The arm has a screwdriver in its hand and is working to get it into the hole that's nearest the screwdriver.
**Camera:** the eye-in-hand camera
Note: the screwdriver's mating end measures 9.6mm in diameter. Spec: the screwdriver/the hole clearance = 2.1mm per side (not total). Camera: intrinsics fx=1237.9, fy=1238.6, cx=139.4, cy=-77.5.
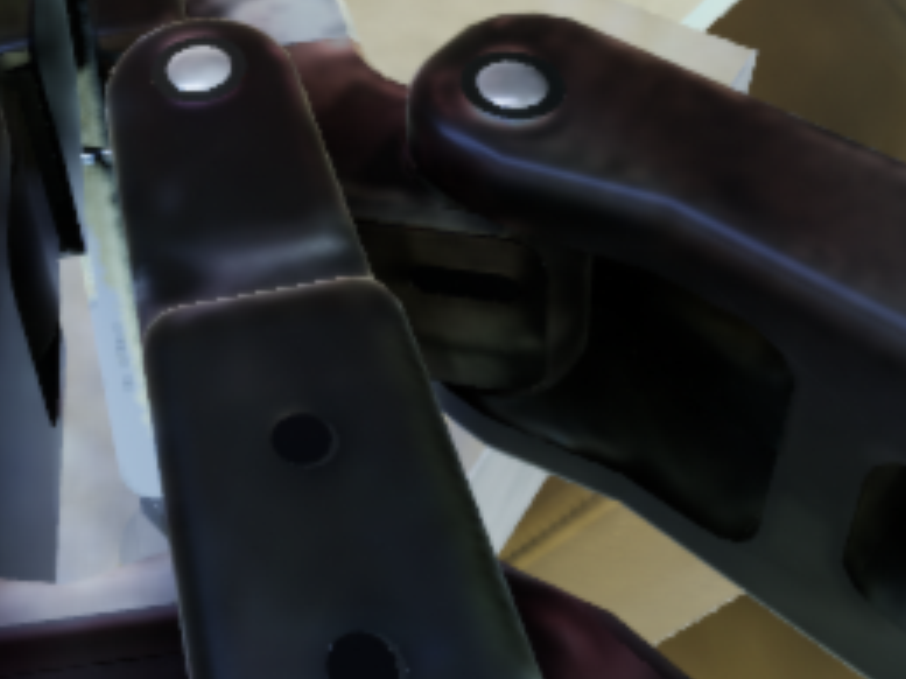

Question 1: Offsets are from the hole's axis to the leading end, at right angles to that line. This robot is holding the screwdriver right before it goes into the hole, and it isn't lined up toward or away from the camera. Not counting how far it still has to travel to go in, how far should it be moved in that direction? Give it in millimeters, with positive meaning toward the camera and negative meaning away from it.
-1.0 mm
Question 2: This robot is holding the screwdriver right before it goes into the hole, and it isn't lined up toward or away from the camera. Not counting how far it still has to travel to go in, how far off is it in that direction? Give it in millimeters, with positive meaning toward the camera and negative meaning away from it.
+1.0 mm
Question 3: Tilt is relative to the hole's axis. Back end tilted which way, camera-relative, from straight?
Away from the camera.
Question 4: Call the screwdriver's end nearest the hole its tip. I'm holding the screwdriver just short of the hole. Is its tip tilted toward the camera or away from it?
Toward the camera.
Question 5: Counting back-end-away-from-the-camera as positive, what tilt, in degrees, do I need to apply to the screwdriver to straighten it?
-10 degrees
